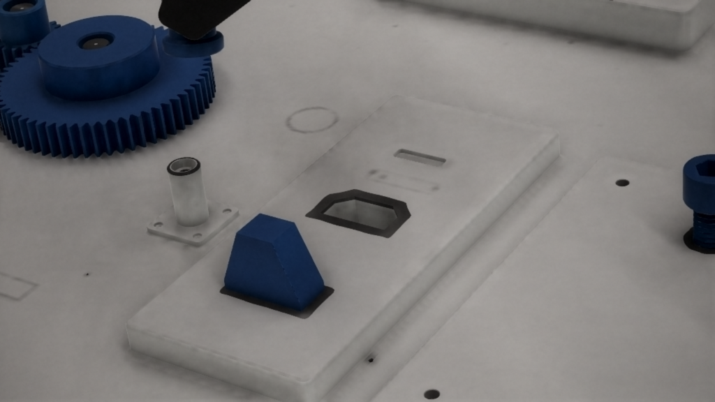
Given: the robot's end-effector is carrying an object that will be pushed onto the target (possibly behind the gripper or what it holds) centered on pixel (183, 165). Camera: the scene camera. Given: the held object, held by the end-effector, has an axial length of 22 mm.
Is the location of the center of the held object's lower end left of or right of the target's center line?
right

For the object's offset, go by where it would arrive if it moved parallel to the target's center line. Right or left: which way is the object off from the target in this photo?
It's off to the right.

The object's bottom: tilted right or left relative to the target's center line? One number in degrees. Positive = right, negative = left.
-6

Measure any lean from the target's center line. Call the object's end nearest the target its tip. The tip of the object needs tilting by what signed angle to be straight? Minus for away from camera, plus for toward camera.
-10°

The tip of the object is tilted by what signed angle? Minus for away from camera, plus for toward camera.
+10°

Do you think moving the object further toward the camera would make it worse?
No

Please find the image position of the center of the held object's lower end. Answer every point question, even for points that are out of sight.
(193, 49)

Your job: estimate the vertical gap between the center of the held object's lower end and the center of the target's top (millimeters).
29

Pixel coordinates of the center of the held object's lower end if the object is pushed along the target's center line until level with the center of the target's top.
(211, 154)
